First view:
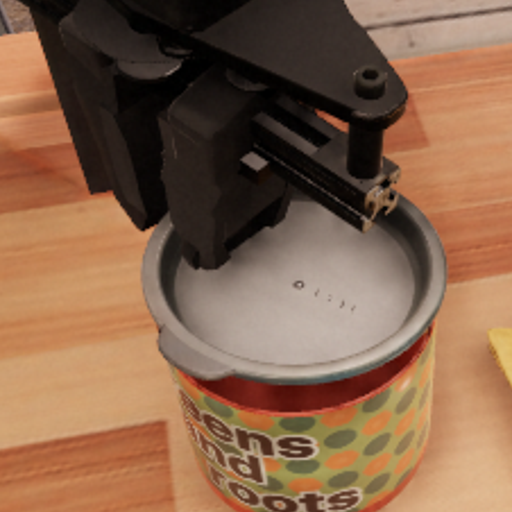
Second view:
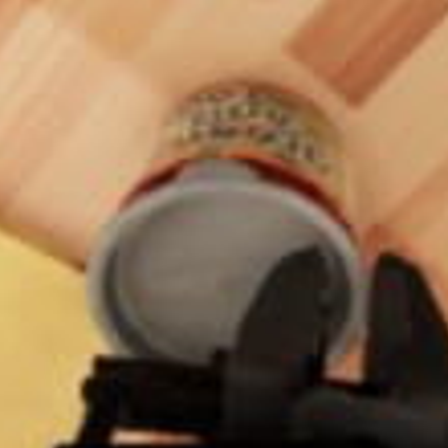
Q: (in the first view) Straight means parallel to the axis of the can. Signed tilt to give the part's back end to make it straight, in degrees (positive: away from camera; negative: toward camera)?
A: -3°

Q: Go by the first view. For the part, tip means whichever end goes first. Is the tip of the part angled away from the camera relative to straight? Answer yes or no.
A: no

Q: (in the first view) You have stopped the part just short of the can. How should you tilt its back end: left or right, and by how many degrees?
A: Left, 3°

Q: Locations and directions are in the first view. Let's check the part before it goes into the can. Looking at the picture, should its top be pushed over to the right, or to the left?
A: Left
